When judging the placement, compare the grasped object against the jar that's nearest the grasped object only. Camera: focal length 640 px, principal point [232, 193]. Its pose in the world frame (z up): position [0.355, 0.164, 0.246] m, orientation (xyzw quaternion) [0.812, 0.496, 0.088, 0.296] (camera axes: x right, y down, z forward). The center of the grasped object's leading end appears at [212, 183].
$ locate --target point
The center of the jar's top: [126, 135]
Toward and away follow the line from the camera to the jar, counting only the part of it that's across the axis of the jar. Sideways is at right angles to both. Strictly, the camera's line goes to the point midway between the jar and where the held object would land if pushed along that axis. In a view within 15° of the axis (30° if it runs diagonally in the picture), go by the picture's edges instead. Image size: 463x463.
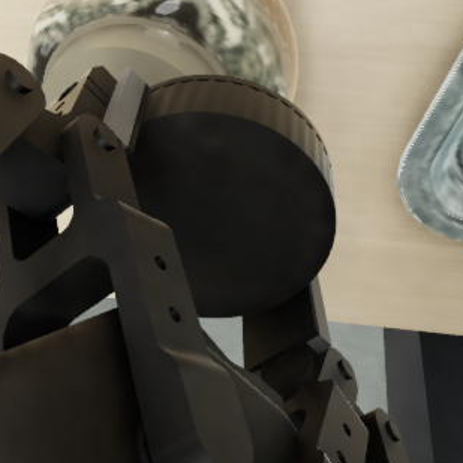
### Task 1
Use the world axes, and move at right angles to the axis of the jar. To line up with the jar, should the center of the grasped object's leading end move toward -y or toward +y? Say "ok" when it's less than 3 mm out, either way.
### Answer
-y

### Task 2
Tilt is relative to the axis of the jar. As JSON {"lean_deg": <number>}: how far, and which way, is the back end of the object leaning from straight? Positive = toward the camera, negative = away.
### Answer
{"lean_deg": 2}

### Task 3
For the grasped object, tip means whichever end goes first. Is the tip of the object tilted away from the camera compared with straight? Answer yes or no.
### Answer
yes

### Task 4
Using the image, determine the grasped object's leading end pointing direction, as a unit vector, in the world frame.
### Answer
[-0.04, -0.08, -1.00]

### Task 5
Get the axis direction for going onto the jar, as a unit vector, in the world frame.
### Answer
[0.00, 0.00, -1.00]

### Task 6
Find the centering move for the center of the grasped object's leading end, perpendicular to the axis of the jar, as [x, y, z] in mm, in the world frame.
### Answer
[-16.1, -24.2, 0.0]

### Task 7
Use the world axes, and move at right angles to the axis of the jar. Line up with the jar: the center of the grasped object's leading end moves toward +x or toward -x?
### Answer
-x

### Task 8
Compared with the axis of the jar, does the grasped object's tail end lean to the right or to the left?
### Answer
Right

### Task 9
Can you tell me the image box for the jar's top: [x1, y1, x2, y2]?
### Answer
[37, 46, 218, 210]

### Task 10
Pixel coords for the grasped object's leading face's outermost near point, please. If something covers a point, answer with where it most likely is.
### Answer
[262, 84]

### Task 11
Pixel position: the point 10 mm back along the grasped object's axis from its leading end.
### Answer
[209, 205]

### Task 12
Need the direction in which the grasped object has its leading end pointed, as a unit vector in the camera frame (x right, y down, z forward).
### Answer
[0.06, -0.57, 0.82]

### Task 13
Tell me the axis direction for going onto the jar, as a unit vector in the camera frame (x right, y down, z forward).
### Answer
[0.15, -0.57, 0.81]

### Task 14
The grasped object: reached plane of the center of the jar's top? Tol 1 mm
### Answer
No

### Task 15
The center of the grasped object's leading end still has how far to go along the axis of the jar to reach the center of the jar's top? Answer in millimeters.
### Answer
18.2 mm

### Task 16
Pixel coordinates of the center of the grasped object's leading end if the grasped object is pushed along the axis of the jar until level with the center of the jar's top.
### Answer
[223, 148]

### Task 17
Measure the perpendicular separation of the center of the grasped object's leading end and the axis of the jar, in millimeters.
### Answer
29.1 mm
